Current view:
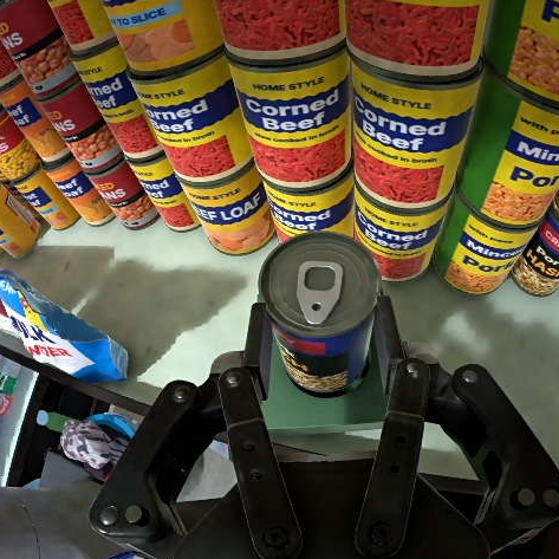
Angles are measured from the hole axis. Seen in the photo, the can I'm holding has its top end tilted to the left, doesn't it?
No
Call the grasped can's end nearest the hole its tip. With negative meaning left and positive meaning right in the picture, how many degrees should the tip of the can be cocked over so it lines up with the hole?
4°
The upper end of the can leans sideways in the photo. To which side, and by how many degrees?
Right, 4°
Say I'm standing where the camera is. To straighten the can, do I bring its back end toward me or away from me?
Toward
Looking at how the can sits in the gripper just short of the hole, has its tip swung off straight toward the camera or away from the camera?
Its tip has swung 3° toward the camera.
